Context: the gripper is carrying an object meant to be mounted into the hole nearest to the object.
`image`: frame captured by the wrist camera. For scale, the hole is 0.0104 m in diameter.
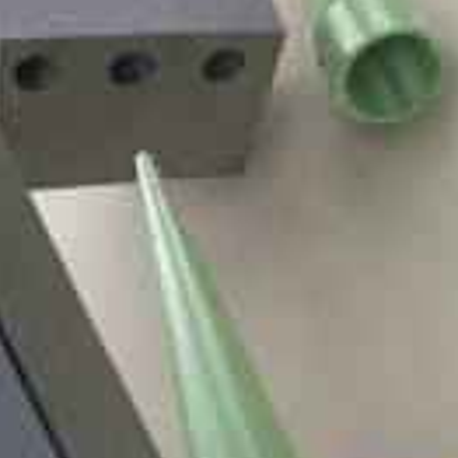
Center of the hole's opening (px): (131, 68)
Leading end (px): (142, 155)
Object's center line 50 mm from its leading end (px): (204, 350)
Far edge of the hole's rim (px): (135, 84)
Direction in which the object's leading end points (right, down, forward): [-0.28, -0.79, 0.55]
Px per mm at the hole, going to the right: 4.3
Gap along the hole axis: 26 mm
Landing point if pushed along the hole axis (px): (120, 77)
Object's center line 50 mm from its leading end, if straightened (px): (198, 351)
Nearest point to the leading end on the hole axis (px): (154, 146)
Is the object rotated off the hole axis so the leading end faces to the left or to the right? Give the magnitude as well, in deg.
Left, 1 deg
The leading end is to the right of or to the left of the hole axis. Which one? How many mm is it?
Left, 3 mm
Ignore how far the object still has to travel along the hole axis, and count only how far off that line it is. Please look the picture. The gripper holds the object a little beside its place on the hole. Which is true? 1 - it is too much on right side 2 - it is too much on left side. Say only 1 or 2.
2
